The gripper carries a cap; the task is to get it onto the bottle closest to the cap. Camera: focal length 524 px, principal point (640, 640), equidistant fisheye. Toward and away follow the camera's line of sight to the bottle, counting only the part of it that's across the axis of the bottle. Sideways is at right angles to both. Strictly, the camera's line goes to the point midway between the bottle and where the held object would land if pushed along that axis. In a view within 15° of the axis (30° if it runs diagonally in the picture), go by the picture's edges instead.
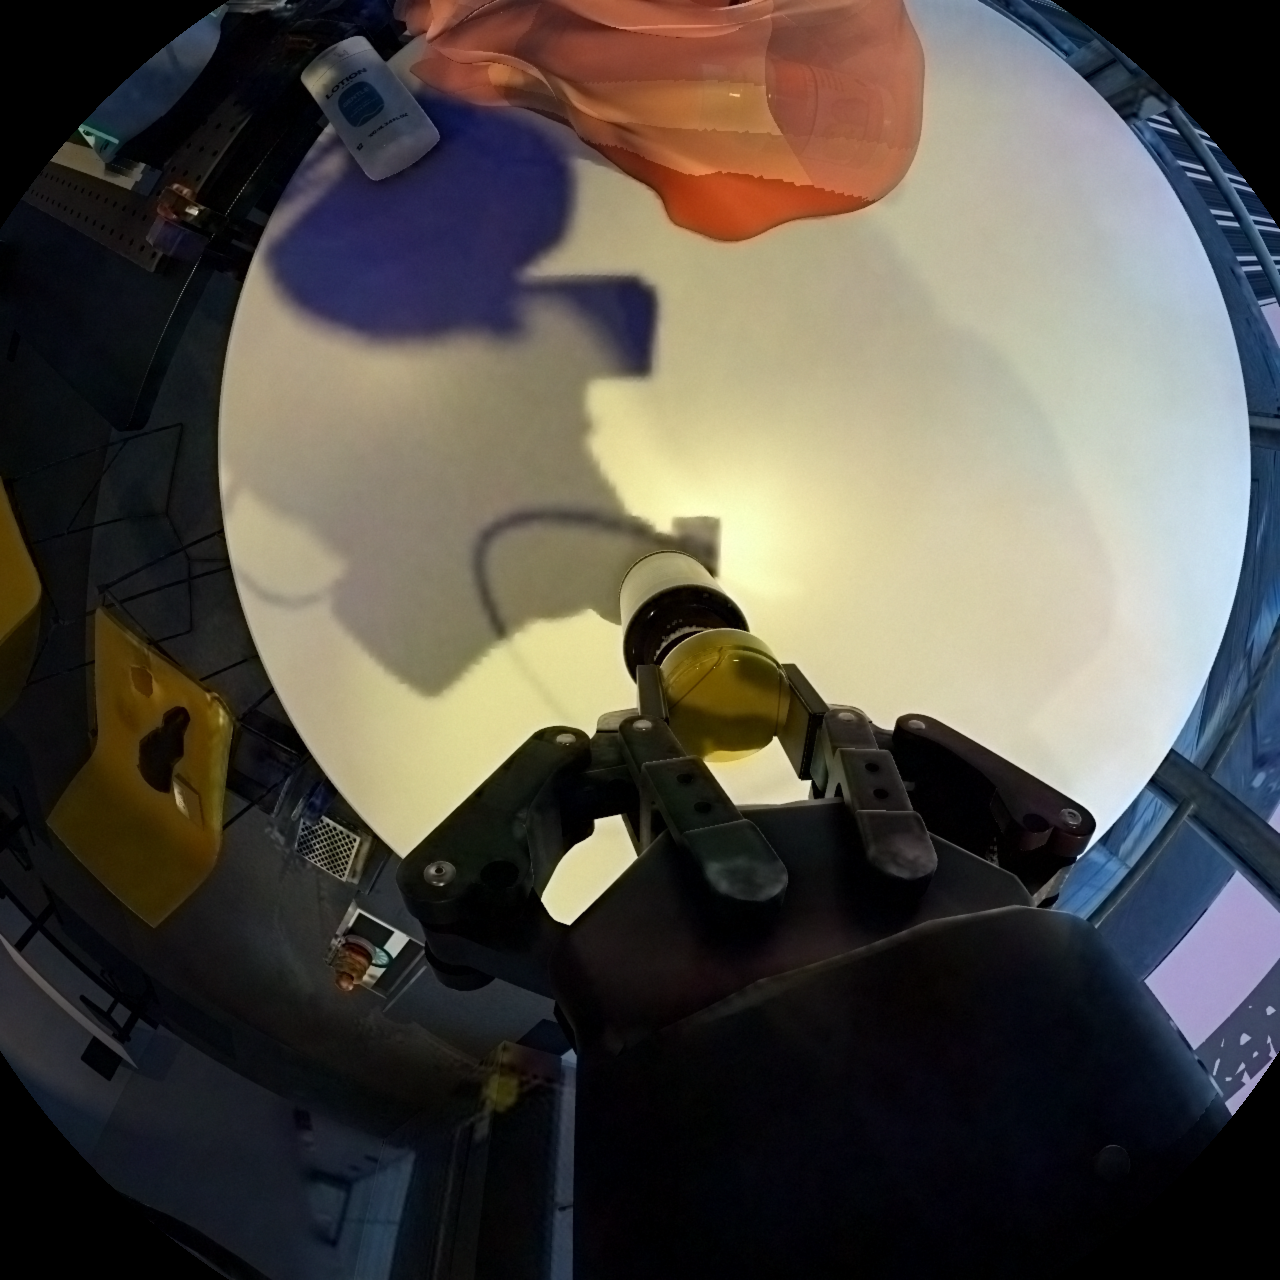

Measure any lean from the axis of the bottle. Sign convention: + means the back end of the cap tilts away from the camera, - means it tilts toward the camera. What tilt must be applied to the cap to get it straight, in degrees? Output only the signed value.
-8.9
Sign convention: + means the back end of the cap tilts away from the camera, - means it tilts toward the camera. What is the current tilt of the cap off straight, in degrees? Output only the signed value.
+8.9
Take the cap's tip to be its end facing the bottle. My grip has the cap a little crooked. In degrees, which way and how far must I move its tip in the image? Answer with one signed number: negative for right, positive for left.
3.5°
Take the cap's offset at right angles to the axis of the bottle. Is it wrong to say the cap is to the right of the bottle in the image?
No
